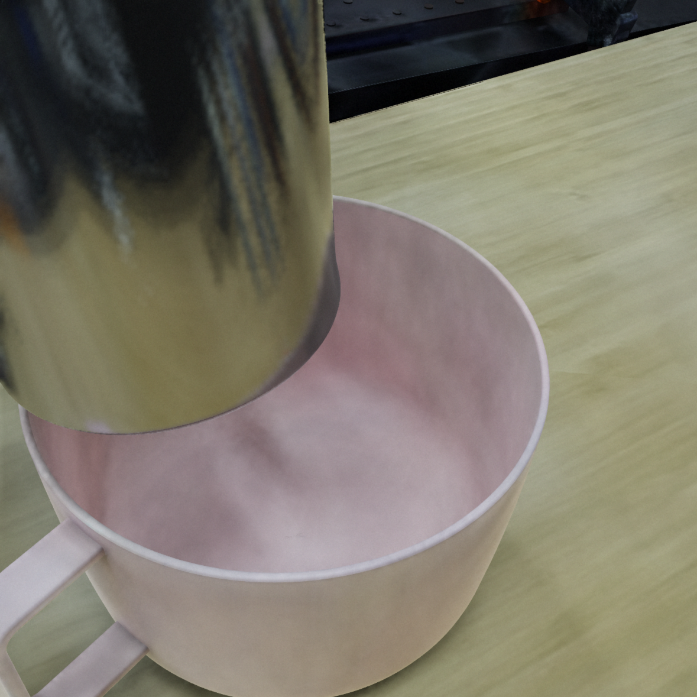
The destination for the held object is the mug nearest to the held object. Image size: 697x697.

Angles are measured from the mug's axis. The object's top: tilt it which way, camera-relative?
Toward the camera.
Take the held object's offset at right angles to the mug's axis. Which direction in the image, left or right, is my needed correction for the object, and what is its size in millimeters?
Right, 25.9 mm
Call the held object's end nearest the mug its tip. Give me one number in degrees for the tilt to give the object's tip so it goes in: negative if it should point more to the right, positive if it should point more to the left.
+7°
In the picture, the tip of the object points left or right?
right
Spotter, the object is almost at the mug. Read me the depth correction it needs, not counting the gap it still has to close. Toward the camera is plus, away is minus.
-1.7 mm
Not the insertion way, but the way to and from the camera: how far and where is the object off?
1.7 mm too close to the camera
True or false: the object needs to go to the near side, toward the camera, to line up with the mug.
False
